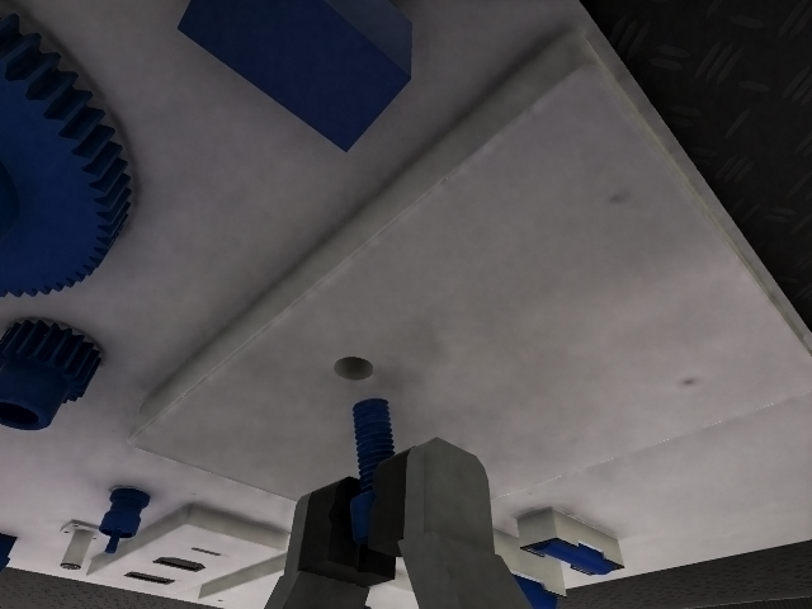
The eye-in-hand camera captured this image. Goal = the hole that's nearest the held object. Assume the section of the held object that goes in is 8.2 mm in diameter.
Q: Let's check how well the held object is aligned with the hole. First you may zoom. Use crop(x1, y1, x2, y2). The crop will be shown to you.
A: crop(290, 350, 470, 530)
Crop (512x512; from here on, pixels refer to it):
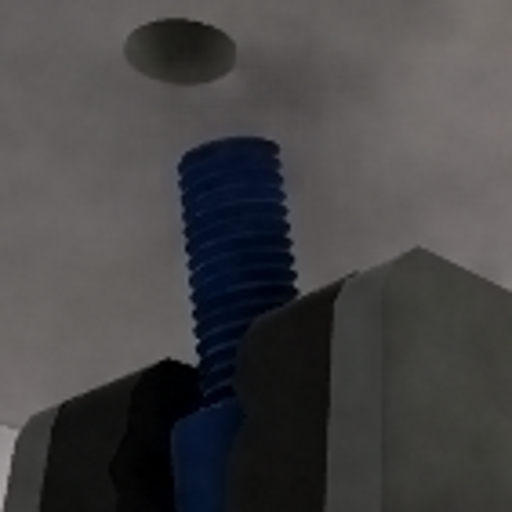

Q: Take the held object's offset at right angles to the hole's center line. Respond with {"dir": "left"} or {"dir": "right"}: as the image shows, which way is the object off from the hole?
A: {"dir": "right"}

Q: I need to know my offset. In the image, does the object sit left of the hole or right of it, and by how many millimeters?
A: Right of it, 4 mm

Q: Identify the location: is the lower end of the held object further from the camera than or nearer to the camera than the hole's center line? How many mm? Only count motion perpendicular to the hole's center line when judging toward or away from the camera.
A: Further, 4 mm

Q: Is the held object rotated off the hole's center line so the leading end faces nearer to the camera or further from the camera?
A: Nearer

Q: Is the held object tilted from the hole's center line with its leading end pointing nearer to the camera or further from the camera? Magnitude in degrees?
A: Nearer, 10 deg

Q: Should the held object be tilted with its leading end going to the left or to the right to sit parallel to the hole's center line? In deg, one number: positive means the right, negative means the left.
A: 10

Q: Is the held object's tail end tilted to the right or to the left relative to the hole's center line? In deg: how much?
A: Right, 10 deg

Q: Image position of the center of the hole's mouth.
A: (180, 54)

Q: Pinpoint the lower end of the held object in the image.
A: (228, 154)

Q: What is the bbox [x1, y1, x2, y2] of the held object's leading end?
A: [176, 134, 279, 173]

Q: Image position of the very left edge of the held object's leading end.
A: (175, 159)

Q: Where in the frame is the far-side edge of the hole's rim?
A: (178, 85)

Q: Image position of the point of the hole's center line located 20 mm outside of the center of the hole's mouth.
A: (157, 285)

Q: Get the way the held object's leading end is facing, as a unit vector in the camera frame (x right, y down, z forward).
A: [-0.15, -0.84, 0.52]

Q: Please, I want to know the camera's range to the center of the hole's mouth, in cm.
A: 11.8 cm

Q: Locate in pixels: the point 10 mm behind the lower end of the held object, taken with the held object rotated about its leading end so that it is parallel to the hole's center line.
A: (220, 270)

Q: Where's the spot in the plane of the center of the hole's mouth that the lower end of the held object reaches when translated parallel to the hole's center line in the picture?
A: (233, 84)

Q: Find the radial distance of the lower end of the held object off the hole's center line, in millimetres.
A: 6 mm
